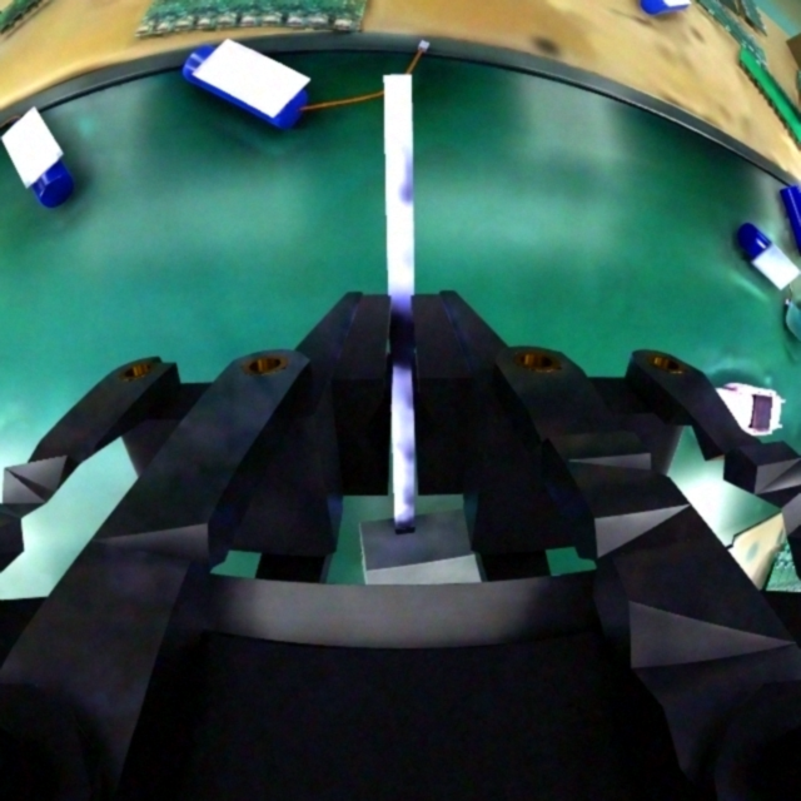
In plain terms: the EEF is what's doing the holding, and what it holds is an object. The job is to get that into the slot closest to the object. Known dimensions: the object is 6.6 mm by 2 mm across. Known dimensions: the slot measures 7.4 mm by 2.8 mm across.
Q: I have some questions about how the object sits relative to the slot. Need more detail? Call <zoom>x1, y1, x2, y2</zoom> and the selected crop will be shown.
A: <zoom>330, 430, 460, 560</zoom>
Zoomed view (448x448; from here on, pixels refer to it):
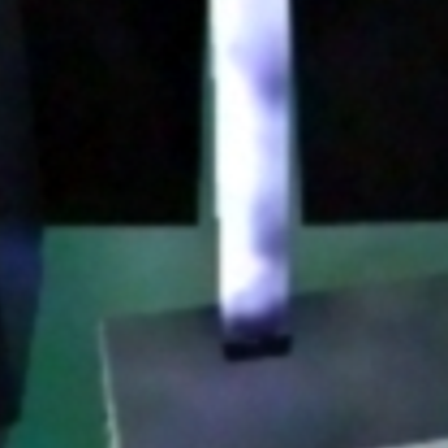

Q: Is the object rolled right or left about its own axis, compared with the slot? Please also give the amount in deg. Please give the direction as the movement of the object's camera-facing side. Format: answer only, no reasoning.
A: Left, 10°

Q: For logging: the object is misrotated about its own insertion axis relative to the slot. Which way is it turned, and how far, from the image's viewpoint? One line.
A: clockwise 10 degrees

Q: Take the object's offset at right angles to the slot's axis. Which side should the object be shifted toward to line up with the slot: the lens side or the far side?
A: the lens side

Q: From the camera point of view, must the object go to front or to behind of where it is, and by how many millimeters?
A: To front, 1.8 mm

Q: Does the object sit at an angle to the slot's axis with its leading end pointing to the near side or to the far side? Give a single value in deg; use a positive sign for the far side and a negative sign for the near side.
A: 0
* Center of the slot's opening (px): [259, 348]
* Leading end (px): [254, 326]
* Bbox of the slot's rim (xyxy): [222, 334, 296, 362]
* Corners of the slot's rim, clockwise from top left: [222, 343], [291, 334], [296, 353], [226, 362]
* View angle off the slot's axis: 44°
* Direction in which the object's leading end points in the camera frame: [0.01, 0.89, 0.46]
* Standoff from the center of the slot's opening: 1.6 mm
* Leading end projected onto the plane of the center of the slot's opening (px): [254, 336]
